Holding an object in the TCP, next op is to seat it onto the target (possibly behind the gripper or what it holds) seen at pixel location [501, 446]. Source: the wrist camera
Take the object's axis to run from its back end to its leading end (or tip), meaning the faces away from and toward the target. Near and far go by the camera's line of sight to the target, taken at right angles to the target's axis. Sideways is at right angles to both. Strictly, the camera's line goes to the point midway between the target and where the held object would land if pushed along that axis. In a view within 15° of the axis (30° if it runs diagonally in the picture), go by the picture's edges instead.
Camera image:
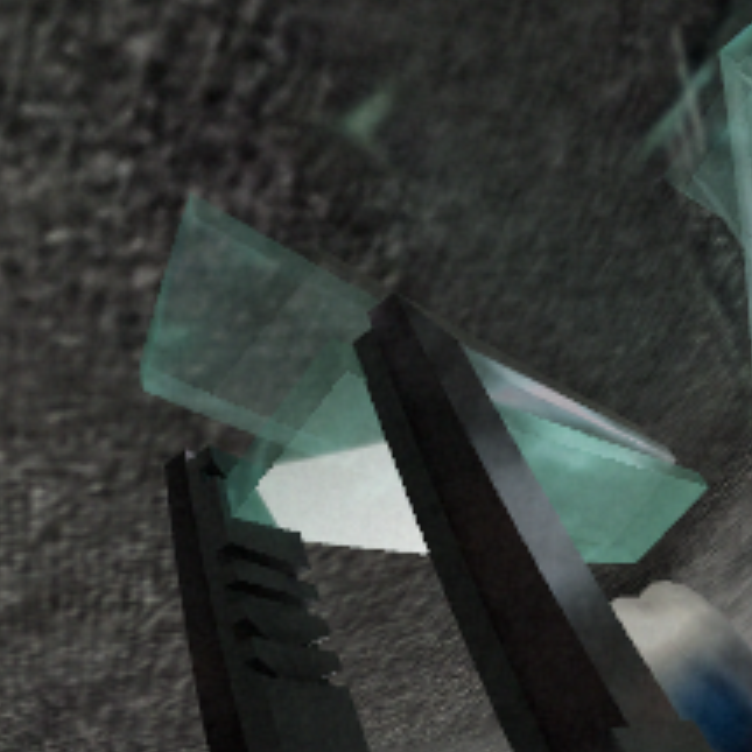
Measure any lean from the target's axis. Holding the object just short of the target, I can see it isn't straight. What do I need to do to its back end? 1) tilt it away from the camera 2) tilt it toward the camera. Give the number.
2
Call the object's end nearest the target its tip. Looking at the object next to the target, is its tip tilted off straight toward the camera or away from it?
Its tip is tilted off toward the camera.
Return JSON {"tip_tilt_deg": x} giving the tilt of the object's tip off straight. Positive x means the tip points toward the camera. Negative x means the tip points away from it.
{"tip_tilt_deg": 4}
